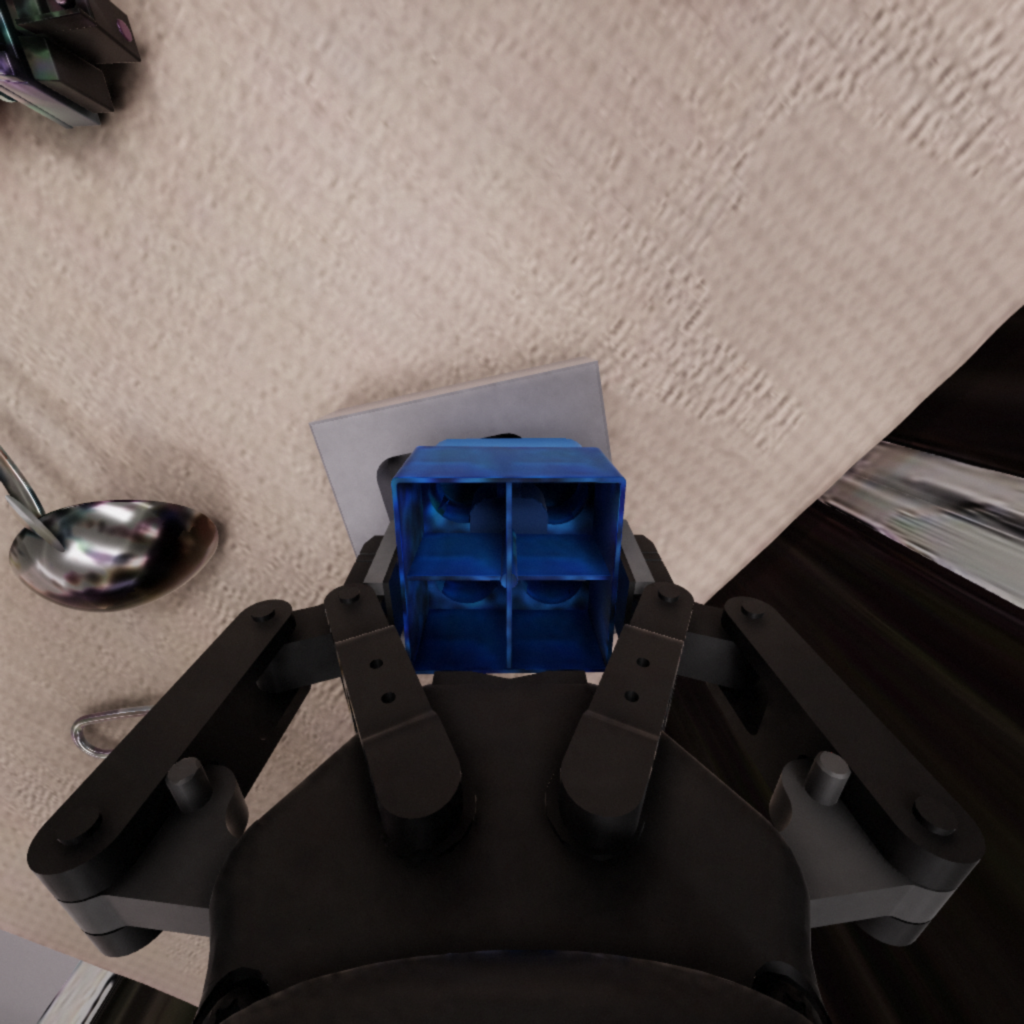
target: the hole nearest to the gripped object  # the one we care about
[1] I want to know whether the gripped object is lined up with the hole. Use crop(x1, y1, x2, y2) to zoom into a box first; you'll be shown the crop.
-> crop(290, 240, 800, 750)
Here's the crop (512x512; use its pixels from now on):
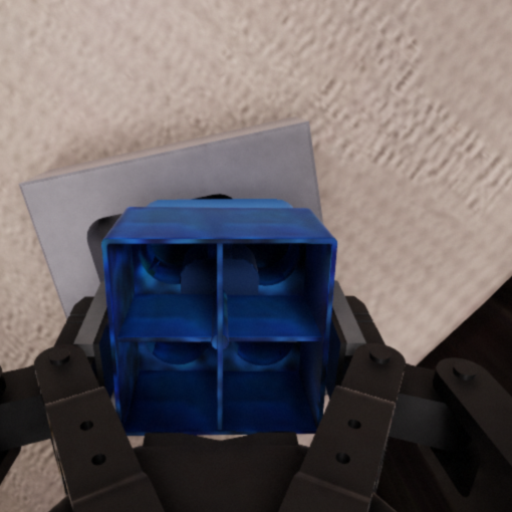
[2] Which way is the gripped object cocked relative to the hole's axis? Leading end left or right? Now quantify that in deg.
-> 0°
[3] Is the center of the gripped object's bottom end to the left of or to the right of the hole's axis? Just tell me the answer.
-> Right
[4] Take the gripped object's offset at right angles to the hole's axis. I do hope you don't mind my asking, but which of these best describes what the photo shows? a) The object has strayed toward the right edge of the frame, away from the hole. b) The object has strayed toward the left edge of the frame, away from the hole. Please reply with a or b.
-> a
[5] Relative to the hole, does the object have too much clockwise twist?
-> Yes.
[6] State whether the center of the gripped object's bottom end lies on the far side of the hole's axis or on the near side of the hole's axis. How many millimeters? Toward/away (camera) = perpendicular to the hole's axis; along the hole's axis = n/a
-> 5 mm to the near side
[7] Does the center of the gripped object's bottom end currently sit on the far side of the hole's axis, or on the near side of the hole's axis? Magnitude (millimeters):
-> 5 mm to the near side
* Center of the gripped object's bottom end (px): [219, 275]
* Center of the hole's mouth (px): [177, 280]
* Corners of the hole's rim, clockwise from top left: [80, 222], [236, 189], [265, 334], [125, 361]
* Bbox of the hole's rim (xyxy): [80, 189, 265, 361]
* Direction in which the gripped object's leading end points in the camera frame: [-0.01, -0.34, 0.94]
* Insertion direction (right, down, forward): [-0.01, -0.35, 0.94]
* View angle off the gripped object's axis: 20°
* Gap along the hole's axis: 1 mm
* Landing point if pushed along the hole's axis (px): [219, 274]
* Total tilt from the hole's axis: 1°
